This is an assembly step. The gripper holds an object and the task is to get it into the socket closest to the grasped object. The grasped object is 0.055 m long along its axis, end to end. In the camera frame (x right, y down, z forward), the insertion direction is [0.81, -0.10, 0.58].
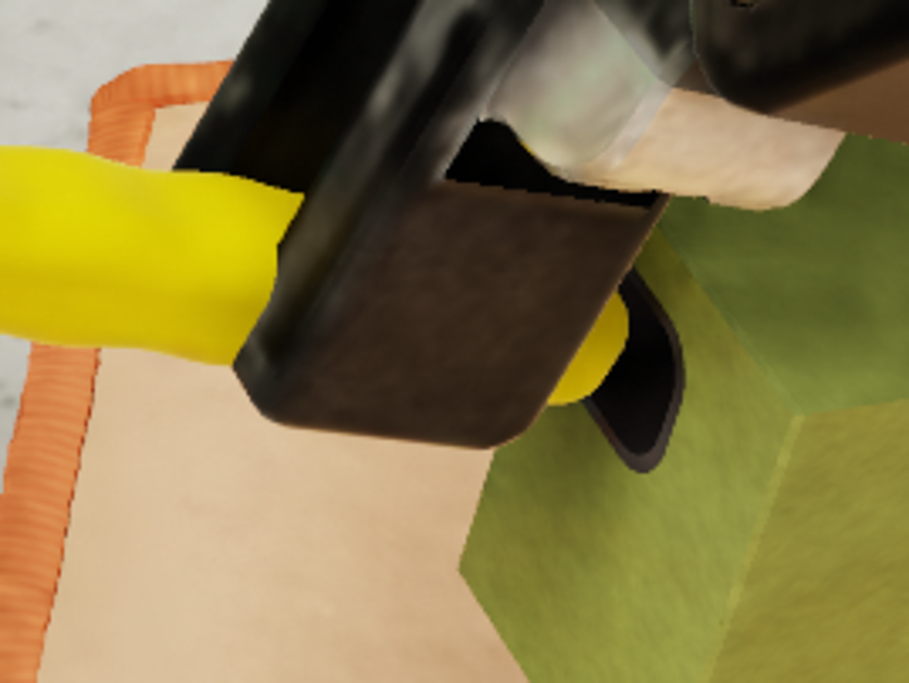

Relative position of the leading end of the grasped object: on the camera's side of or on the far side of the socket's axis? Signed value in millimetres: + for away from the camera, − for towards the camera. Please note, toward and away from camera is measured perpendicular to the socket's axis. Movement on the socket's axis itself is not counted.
-2.9

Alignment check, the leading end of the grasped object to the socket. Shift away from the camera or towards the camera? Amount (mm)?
2.9 mm away
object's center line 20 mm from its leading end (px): (361, 289)
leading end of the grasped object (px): (594, 323)
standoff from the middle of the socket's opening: 3.7 mm

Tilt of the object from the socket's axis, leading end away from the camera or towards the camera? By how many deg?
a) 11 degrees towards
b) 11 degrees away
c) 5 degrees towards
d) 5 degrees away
b

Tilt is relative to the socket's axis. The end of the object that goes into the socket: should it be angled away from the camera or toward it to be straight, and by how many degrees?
Toward the camera, 11°

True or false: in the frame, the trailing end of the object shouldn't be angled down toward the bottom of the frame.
False
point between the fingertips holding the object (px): (328, 336)
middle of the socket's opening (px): (626, 361)

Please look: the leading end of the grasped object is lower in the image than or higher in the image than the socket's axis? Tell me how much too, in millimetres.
2.9 mm higher

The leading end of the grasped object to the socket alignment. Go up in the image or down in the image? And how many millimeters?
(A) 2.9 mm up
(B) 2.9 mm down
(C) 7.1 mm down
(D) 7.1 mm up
B
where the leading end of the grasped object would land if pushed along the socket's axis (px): (641, 317)
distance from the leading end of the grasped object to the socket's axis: 4.1 mm
